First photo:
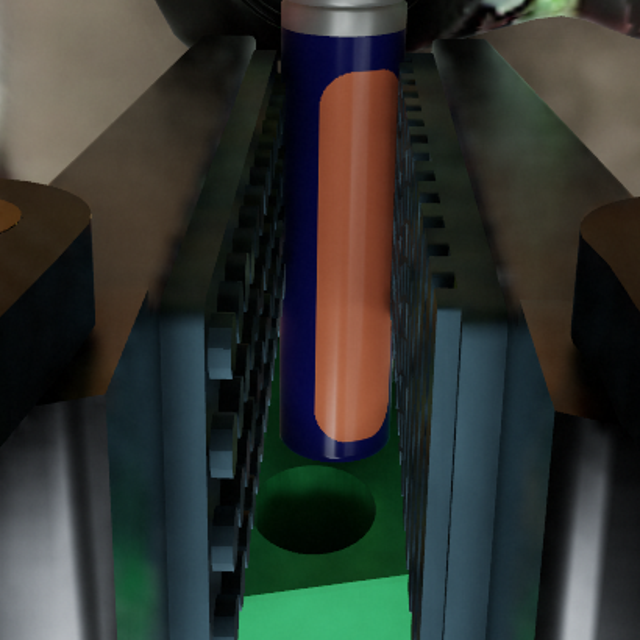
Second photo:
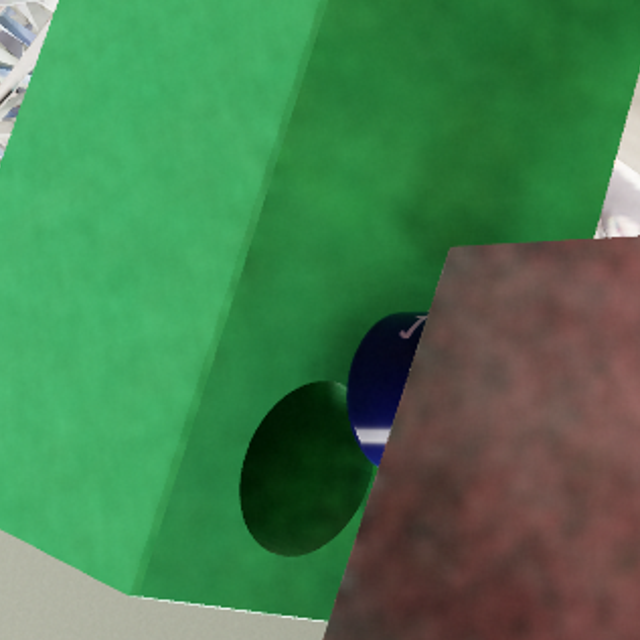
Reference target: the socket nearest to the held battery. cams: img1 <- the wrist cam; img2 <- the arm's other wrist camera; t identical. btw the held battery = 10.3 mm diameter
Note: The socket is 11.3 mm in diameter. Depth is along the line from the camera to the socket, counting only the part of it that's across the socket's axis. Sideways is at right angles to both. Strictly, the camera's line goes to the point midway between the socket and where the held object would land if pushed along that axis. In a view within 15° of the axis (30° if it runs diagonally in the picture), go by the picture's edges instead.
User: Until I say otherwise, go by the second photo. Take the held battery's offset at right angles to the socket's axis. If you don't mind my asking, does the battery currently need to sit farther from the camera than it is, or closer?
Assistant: closer

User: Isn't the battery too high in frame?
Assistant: Yes

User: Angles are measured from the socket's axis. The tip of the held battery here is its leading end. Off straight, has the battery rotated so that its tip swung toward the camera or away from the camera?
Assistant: Toward the camera

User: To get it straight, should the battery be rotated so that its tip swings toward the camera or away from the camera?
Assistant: Away from the camera

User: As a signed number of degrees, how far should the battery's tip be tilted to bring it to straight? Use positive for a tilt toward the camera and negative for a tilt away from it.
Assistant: -2°

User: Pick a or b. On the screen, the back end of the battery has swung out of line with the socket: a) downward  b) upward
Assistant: b
